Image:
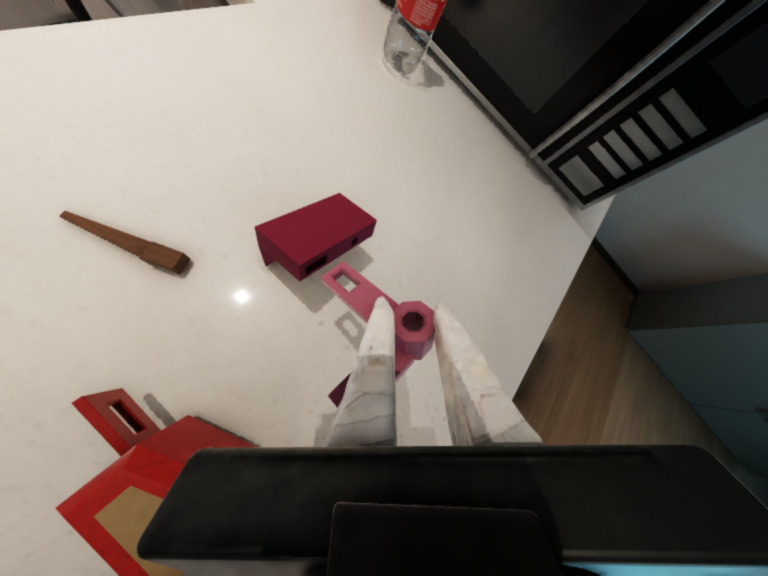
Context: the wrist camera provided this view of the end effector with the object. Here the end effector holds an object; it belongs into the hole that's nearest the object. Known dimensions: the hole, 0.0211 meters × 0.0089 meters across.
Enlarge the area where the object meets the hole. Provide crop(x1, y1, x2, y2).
crop(260, 190, 400, 330)
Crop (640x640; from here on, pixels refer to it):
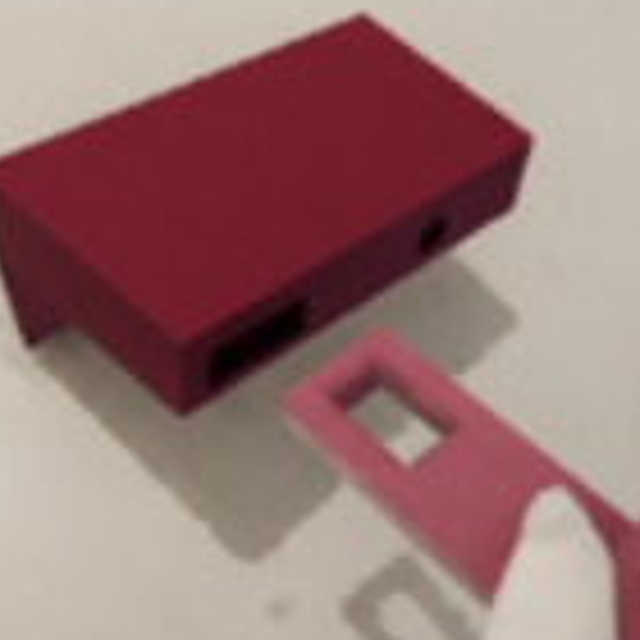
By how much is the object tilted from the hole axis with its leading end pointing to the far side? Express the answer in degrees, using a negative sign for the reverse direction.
+15
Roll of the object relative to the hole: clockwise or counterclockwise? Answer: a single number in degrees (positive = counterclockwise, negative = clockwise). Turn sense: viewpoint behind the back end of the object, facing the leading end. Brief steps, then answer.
Across its leading end, its midline runs from (282, 414) to (384, 338)
Matched to the hole, that would run from (279, 403) to (386, 349)
So it's rolled about 14° counterclockwise
Answer: +14
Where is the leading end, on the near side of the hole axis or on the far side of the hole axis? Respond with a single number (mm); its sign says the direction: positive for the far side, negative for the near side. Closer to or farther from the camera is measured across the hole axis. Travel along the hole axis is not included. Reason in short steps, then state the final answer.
Leading end at (334, 375), hole at (258, 341)
Gap along the axis ≈ 18.4 mm
Pushed straight in, it lands at (250, 305)
Its miss has a component of 30.5 px to the near side
Scale that way ≈ 3.11 px/mm
Offset = 30.5 / 3.11 = 9.8 mm
Answer: -9.8
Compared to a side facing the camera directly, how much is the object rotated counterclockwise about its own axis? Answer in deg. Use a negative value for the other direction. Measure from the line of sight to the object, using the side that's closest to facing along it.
-19
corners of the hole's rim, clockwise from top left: (208, 354), (308, 294), (304, 330), (207, 390)
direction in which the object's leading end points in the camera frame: [-0.71, -0.55, 0.45]
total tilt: 15°
